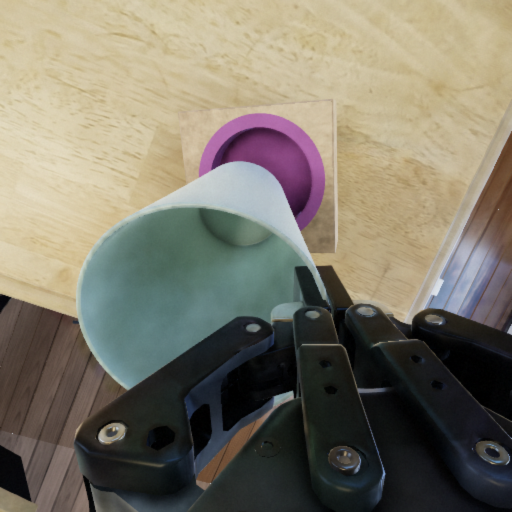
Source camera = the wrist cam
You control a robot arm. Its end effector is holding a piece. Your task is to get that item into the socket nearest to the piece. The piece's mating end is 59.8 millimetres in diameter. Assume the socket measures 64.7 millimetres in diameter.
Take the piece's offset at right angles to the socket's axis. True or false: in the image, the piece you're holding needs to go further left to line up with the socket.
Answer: False

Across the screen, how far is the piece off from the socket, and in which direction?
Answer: 10.2 mm to the left

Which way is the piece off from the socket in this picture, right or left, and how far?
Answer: Left, 10.2 mm

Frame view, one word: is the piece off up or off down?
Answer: down

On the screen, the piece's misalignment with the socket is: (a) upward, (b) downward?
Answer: (b) downward

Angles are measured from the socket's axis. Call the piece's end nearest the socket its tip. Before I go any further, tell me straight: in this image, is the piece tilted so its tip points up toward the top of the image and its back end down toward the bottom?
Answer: Yes

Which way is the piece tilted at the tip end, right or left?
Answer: Left

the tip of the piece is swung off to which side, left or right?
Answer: left

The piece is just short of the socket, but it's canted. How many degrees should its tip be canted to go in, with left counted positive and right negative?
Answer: -9°
